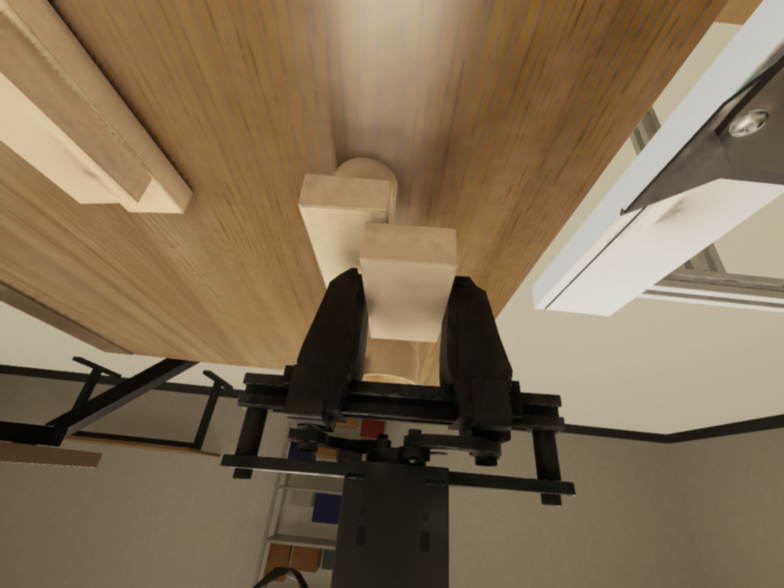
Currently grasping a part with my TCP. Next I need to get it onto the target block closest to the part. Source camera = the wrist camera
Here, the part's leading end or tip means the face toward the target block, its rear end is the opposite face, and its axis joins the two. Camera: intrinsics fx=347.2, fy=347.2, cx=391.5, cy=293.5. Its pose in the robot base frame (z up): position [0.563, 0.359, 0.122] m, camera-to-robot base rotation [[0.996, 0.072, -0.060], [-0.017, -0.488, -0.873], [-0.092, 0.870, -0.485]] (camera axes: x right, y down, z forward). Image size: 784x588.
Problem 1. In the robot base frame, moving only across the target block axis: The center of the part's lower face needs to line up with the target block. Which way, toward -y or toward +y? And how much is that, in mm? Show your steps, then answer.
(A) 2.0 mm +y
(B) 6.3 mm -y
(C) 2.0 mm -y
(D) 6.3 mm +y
Move to the right ≈ -22.2 mm, along [0.99, -0.12, 0.00]
Move away from the viewer ≈ 0.7 mm, along [-0.12, -0.99, 0.00]
y: -22.2 × -0.12 + 0.7 × -0.99 = 2.0 mm
Answer: A
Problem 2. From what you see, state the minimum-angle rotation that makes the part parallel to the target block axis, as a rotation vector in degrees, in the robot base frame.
[1, -1, 0]
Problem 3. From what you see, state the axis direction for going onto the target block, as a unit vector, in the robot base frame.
[0.00, 0.00, -1.00]
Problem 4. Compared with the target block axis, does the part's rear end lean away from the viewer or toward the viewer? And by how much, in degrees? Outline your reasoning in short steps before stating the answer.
If it were straight, the part would be seen about 58° from end-on
It's seen about 57° from end-on
Its rear end leans 58 - 57 = 1° toward the viewer, so its leading end points away from the viewer
Answer: Toward, 1 degree
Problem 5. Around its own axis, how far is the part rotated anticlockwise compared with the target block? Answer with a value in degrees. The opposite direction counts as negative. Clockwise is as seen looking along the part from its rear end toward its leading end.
-1
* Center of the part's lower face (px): (407, 276)
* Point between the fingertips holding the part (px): (406, 285)
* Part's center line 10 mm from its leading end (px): (405, 299)
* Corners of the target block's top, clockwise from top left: (294, 204), (389, 209), (392, 300), (328, 295)
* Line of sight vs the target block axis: 57 degrees
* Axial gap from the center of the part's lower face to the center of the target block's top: 4.3 mm
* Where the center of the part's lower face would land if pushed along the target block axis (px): (408, 267)
